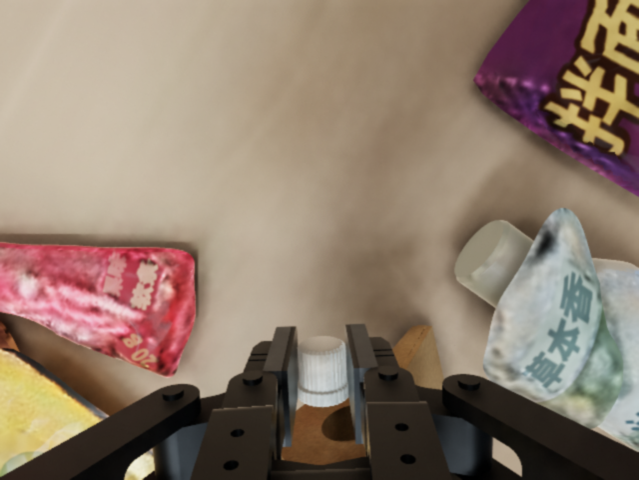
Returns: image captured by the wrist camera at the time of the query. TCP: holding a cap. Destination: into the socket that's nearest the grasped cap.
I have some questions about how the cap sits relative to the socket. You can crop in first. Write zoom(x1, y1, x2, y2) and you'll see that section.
zoom(200, 270, 410, 480)
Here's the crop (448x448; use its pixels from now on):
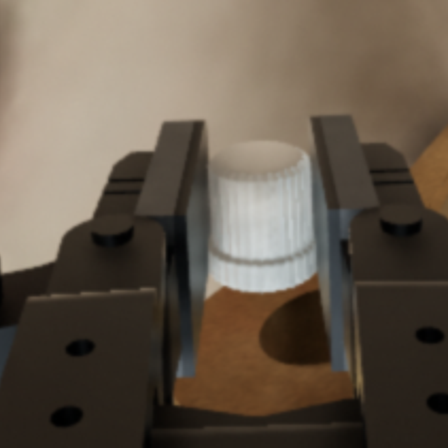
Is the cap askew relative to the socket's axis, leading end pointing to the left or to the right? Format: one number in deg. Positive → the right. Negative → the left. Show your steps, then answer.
Leading end at (263, 266)
10 mm back along its center line: (261, 205)
If it were straight, that would be at (248, 207)
The difference has a component of 13.4 px to the right
At about 6.39 px/mm, that's 13.4 / 6.39 = 2.1 mm
Its rear end leans asin(2.1 / 10) = 12° that way, so its leading end points to the left
=> -12
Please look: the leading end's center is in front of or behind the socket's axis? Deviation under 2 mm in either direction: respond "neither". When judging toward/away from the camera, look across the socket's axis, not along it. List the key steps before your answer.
Leading end at (263, 266), socket at (323, 323)
Gap along the axis ≈ 14.6 mm
Pushed straight in, it lands at (286, 349)
Its miss has a component of 14.4 px toward the viewer
Scale that way ≈ 3.4 px/mm
Offset = 14.4 / 3.4 = 4.2 mm
=> in front
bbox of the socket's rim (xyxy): [259, 286, 388, 365]
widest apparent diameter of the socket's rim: 133 px
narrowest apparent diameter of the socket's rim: 73 px
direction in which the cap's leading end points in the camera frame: [0.04, 0.99, 0.14]
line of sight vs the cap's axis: 63°
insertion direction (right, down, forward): [0.25, 0.96, 0.14]
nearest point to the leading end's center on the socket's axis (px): (302, 242)
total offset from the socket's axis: 8.1 mm
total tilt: 12°
